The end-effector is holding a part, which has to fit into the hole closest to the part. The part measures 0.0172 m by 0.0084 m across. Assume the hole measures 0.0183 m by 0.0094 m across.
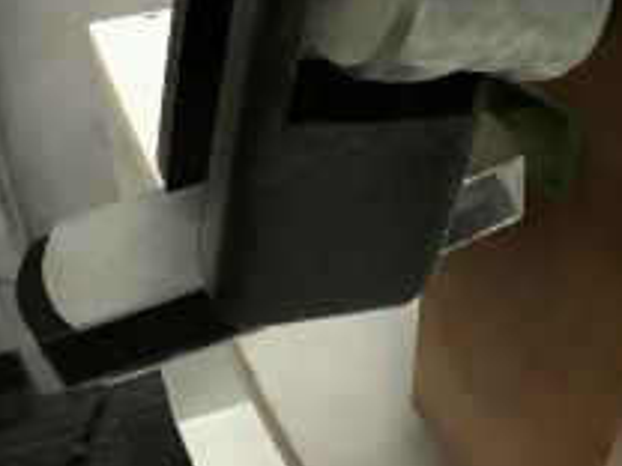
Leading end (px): (502, 139)
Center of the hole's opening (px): (512, 121)
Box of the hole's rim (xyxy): [467, 57, 568, 192]
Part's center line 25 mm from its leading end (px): (307, 217)
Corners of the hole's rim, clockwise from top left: (472, 57), (568, 117), (556, 192), (467, 123)
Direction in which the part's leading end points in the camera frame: [0.90, -0.30, 0.31]
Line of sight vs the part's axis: 60°
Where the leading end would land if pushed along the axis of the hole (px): (514, 136)
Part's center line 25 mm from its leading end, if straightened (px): (304, 193)
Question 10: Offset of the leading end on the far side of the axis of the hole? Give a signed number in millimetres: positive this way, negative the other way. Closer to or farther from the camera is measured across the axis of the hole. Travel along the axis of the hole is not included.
0
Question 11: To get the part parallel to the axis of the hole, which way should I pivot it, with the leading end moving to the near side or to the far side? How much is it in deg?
4° to the far side
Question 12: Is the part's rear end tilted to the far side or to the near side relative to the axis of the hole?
Far side
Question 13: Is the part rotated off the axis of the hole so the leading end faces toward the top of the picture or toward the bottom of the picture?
Up
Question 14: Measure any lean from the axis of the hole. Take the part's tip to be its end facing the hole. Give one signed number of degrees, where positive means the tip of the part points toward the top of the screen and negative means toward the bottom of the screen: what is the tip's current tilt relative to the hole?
6
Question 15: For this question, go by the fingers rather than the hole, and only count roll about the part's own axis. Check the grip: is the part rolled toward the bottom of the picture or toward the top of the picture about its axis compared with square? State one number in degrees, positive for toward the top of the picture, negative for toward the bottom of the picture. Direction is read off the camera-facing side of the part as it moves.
0
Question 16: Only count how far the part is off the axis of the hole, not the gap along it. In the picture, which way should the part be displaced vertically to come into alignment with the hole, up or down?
Up
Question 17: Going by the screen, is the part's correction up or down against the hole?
The correction is up on the screen.
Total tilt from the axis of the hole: 7°
